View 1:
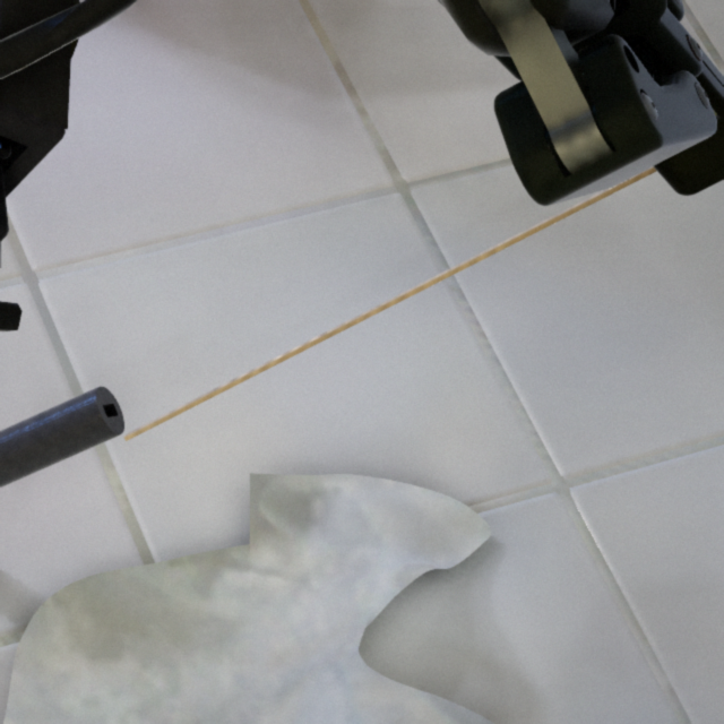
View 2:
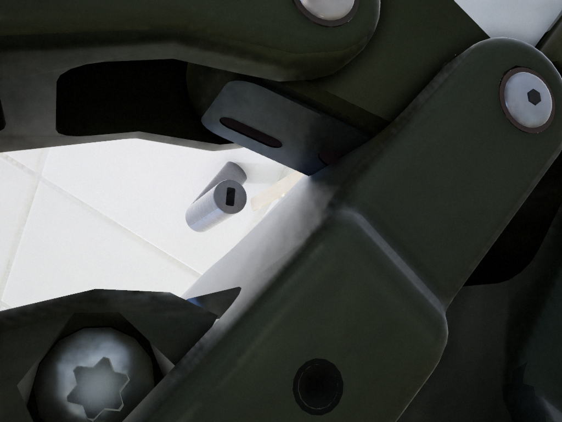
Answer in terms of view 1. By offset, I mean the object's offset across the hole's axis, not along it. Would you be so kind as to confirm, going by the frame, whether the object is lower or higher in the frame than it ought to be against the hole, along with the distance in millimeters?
Lower, 7.4 mm
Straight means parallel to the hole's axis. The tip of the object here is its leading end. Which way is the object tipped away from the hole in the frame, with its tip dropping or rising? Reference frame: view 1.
dropping
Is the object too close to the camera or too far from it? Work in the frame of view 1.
Too close
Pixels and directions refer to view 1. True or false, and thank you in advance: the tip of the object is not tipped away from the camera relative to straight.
False
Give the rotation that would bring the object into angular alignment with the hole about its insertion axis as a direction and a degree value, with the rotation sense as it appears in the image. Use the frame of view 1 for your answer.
clockwise 13 deg
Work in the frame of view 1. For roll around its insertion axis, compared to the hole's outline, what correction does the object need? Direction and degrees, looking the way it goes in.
Clockwise 13°
